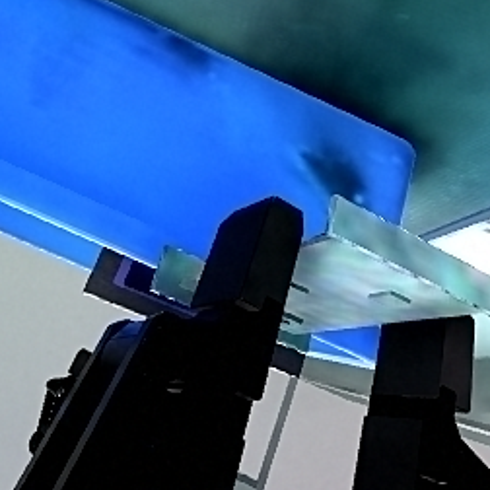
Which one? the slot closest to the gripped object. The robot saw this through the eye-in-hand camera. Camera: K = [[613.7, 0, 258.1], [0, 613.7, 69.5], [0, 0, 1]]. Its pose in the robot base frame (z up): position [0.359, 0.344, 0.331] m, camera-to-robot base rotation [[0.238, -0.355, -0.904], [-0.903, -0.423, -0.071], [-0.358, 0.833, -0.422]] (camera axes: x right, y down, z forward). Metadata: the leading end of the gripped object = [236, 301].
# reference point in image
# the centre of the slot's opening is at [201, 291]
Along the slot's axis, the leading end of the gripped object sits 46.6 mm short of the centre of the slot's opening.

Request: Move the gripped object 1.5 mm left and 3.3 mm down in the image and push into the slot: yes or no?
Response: No. That move goes the wrong way. Swing the gripped object's rear end 18° left and 5° down in the image, pivoting on its leading end. Twist it 2° clockwise, as seen from its rear end. Shift the gripped object 1.5 mm left and 3.3 mm up in the image. Then slide it straight in.

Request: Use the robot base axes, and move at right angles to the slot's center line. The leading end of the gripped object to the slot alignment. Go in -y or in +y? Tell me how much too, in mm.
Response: +y, 2.6 mm

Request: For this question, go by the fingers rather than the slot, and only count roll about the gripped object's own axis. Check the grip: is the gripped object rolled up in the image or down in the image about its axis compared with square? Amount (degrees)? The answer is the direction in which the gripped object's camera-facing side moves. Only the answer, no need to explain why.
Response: down, 3°

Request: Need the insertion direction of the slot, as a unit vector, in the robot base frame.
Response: [-1.00, 0.00, 0.00]

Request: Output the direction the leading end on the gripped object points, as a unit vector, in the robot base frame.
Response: [-0.95, 0.26, 0.20]

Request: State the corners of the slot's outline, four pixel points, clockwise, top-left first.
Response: [140, 243], [276, 299], [262, 341], [122, 284]

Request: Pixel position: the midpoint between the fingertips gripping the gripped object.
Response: [350, 262]

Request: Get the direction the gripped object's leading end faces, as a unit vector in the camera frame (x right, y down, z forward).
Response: [-0.53, 0.39, 0.75]

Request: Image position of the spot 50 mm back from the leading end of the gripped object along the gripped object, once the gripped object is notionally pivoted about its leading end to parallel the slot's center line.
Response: [296, 296]

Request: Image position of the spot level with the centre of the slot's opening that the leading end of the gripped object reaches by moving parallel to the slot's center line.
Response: [205, 303]
